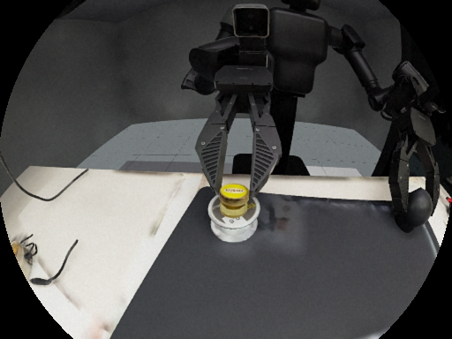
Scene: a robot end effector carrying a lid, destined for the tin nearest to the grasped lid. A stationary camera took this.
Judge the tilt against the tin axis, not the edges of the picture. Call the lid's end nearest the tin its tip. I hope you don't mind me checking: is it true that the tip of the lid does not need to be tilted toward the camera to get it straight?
Yes

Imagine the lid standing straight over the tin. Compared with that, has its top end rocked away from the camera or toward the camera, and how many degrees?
Away from the camera, 10 degrees.
